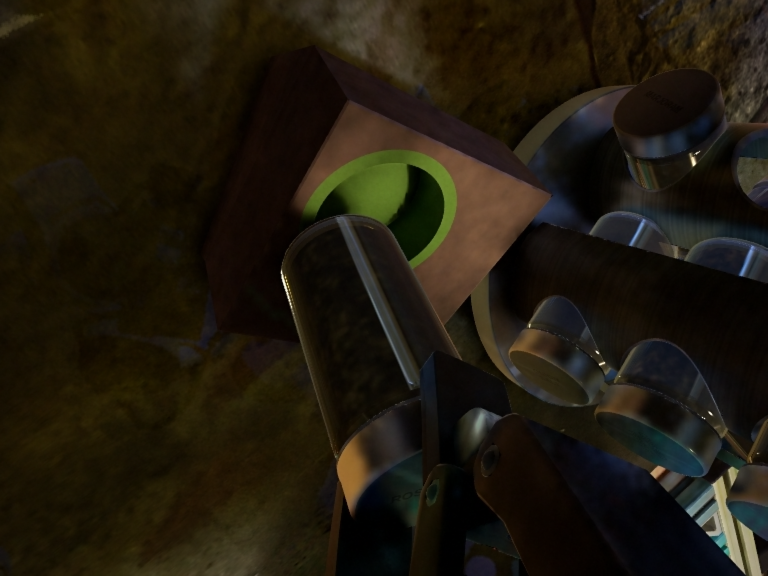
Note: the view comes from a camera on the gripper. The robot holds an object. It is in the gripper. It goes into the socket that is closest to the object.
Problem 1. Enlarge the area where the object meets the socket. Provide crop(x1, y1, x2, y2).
crop(130, 60, 600, 530)
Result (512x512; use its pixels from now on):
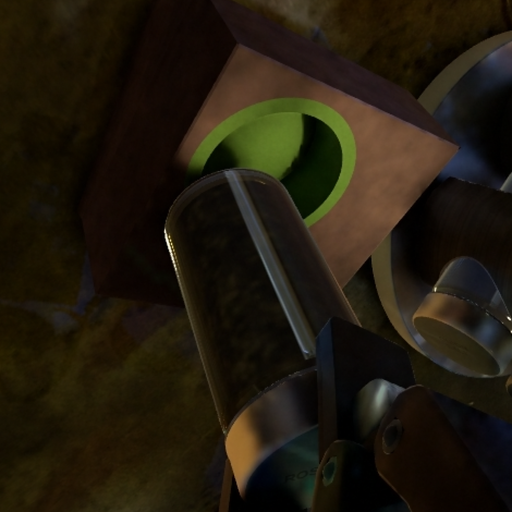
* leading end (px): x=227, y=217
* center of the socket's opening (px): x=272, y=178
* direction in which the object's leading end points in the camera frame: [-0.32, -0.67, 0.67]
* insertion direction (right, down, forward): [-0.33, -0.68, 0.66]
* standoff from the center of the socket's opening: 1 mm
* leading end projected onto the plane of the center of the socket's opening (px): x=227, y=215
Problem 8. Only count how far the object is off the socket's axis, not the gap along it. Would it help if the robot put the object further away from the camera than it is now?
No
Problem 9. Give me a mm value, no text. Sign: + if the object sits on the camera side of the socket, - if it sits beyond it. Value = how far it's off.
-6
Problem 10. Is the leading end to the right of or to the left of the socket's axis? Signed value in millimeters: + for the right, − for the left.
-19
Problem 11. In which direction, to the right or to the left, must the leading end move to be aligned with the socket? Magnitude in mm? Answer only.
right, 19 mm
